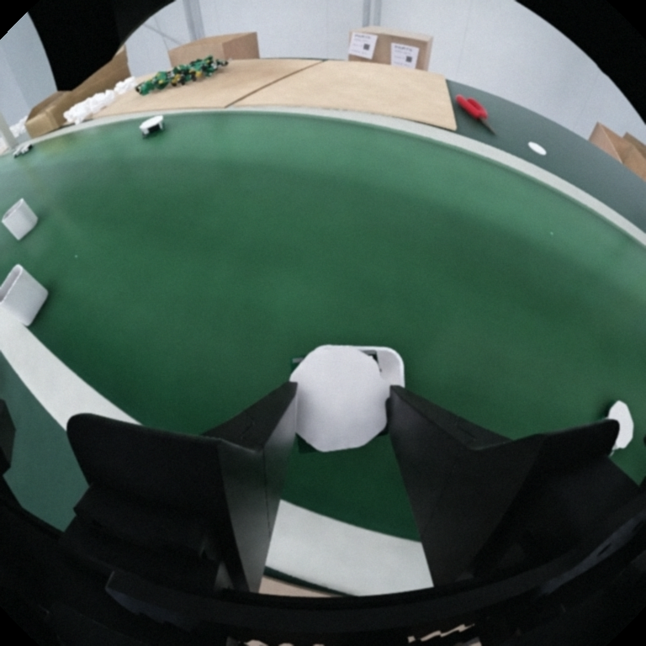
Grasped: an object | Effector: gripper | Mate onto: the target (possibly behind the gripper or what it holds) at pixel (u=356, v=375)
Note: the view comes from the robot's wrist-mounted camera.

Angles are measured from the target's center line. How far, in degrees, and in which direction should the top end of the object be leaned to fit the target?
6° to the left
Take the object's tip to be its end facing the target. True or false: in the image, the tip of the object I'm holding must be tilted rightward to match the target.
True
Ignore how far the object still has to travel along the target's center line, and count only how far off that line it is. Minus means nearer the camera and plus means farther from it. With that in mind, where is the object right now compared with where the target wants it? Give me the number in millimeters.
-14 mm
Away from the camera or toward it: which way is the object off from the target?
toward
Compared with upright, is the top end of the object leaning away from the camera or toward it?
toward
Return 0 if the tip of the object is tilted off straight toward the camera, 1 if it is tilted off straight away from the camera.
1
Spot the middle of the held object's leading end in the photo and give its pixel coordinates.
(339, 399)
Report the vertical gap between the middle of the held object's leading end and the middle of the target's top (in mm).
7
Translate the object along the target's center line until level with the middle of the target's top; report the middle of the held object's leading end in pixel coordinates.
(338, 403)
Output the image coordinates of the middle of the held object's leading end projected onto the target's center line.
(357, 369)
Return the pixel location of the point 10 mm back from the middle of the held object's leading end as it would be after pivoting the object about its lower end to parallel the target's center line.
(340, 393)
